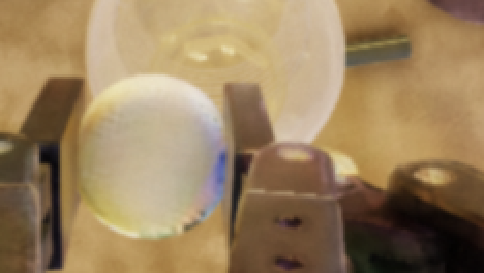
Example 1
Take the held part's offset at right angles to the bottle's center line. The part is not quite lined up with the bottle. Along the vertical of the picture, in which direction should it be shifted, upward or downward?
Upward
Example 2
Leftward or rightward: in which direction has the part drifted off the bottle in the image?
Leftward
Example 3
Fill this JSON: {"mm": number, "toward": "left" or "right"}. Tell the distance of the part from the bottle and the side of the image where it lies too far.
{"mm": 12.4, "toward": "left"}
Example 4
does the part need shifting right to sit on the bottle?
yes
